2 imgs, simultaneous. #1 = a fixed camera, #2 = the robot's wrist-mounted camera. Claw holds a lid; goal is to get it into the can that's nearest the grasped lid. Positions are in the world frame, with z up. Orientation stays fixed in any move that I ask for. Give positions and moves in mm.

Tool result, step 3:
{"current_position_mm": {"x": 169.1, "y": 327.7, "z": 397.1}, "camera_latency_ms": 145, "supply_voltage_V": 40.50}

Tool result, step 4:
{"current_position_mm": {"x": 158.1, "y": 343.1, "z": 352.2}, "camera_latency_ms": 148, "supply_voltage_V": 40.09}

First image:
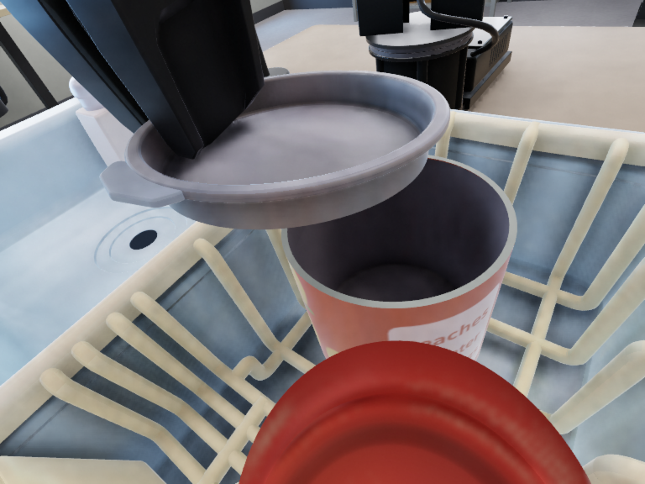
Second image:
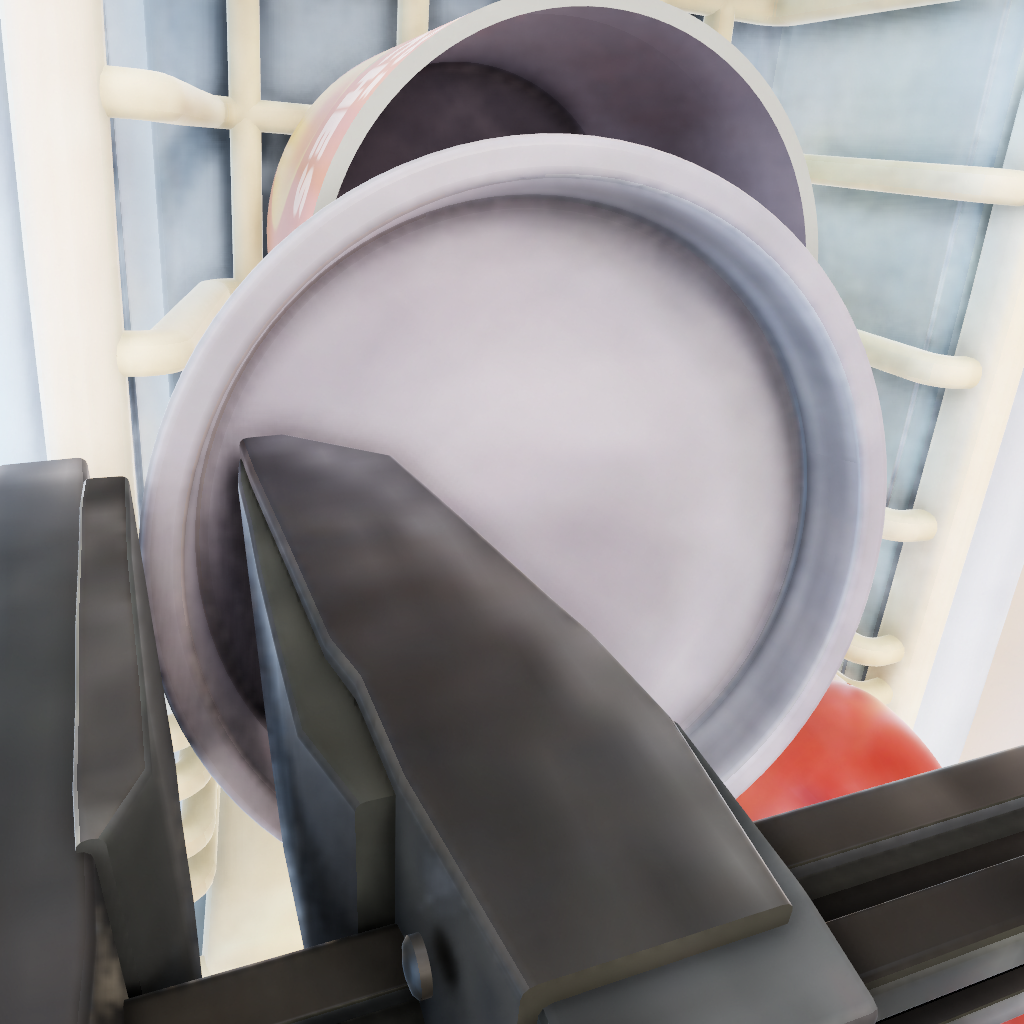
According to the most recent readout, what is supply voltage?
40.09 V
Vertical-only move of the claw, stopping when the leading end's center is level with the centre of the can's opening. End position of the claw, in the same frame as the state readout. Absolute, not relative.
{"x": 158.1, "y": 343.1, "z": 325.4}
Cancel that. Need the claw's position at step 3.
{"x": 169.1, "y": 327.7, "z": 397.1}
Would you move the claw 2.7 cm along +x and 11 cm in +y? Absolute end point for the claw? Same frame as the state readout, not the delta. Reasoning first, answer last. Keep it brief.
Now at {"x": 158.1, "y": 343.1, "z": 352.2}
Move by {"x": 27.0, "y": 110.0, "z": 0.0}
x: 158.1 + 27.0 = 185.1
y: 343.1 + 110.0 = 453.1
z: 352.2 + 0.0 = 352.2
So: {"x": 185.1, "y": 453.1, "z": 352.2}
